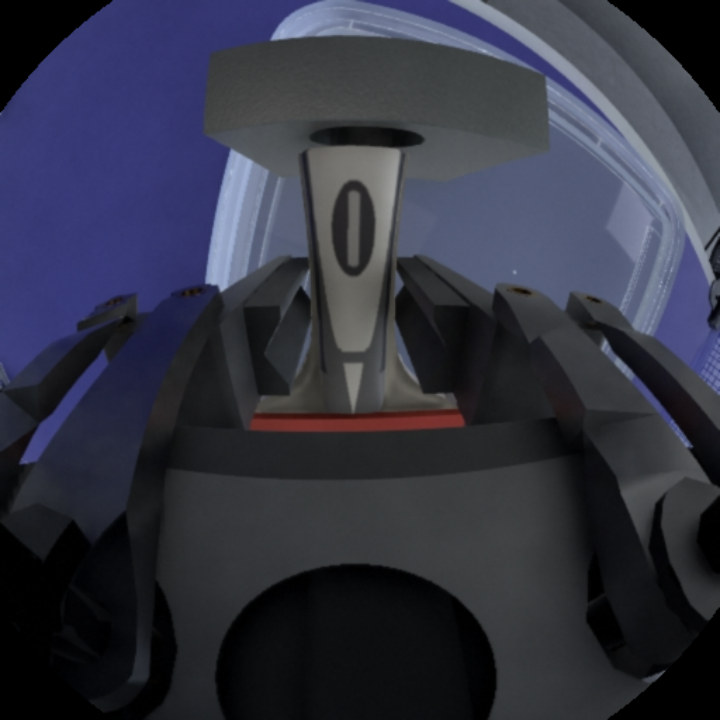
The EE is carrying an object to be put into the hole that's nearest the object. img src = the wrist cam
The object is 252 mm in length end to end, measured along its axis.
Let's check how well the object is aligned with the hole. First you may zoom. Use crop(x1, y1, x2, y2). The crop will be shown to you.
crop(170, 30, 590, 450)
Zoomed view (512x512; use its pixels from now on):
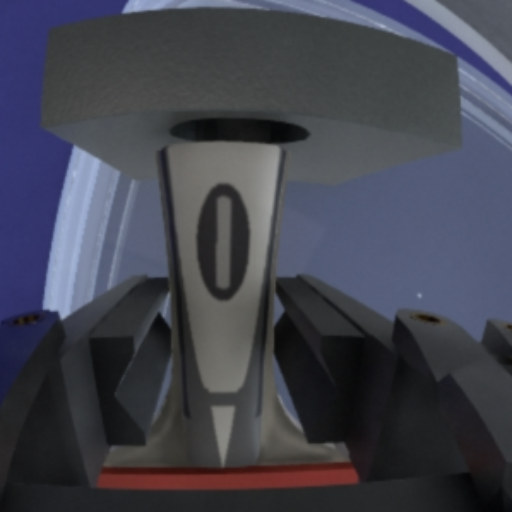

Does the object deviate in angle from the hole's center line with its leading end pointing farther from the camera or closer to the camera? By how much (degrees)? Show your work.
Leading end at (223,148)
50 mm back along its center line: (222,323)
If it were straight, that would be at (221,326)
The difference has a component of 2.6 px farther from the camera
At about 0.86 px/mm, that's 2.6 / 0.86 = 3.0 mm
Its back end leans asin(3.0 / 50) = 3° that way, so its leading end points closer to the camera
Final answer: closer, 3 deg

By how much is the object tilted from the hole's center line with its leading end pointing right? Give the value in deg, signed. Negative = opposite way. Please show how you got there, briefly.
Leading end at (223,148)
50 mm back along its center line: (222,323)
If it were straight, that would be at (221,326)
The difference has a component of 0.7 px right
At about 3.49 px/mm, that's 0.7 / 3.49 = 0.2 mm
Its back end leans asin(0.2 / 50) = 0° that way
Final answer: 0

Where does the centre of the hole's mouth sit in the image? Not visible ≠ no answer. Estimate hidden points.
(239,131)

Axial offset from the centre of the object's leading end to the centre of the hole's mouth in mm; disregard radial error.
4.4 mm

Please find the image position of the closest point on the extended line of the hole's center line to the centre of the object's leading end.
(239,147)

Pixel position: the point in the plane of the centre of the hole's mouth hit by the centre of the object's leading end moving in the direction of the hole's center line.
(223,134)
